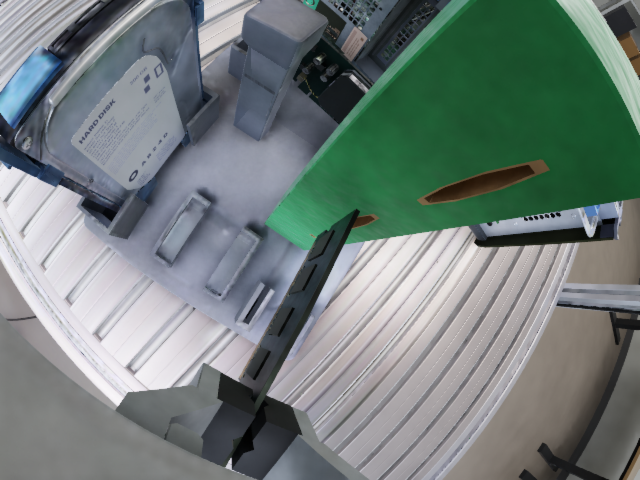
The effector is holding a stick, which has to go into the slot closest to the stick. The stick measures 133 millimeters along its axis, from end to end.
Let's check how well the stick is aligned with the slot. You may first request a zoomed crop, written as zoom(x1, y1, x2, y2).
zoom(140, 180, 430, 470)
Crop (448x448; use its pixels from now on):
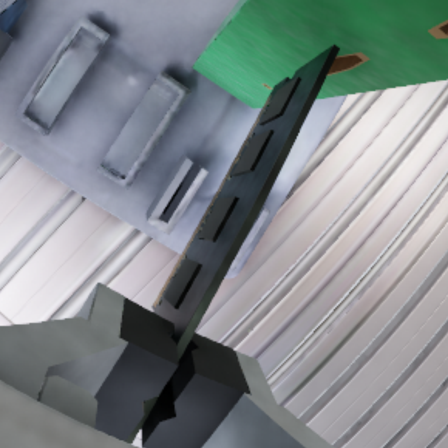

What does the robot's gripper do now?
Tilt the stick's rear end 4° to the left and 13° away from the viewer, pivoting on its leading end. Shift the stick 5.5 mm to the right and 12.3 mm away from the viewer. Then guide it straight in.

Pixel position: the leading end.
[303, 68]

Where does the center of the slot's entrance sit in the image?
[331, 66]

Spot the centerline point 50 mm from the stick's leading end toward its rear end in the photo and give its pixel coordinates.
[193, 274]

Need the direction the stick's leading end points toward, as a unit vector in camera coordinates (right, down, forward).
[0.44, -0.80, 0.42]

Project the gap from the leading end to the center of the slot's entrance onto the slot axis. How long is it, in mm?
8.1 mm
